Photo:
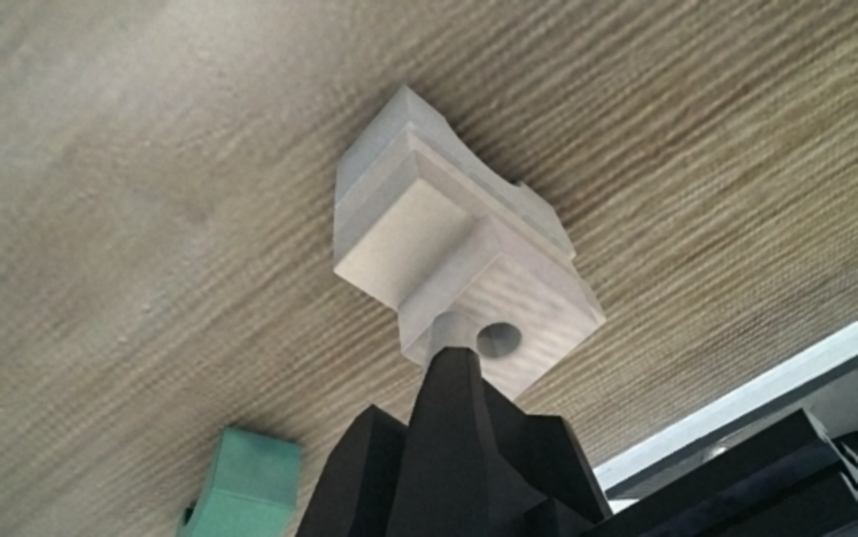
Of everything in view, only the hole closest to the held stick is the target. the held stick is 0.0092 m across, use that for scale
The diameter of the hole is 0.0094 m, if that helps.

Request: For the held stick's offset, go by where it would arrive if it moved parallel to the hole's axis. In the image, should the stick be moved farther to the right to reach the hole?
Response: Yes
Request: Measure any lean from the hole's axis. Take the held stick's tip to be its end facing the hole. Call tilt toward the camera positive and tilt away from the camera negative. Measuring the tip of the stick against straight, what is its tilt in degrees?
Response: -5°
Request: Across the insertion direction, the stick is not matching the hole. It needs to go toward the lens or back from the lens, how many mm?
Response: Back from the lens, 7.7 mm.
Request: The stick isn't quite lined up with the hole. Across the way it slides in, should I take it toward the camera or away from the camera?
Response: away
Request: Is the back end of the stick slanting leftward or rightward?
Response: It slants leftward.
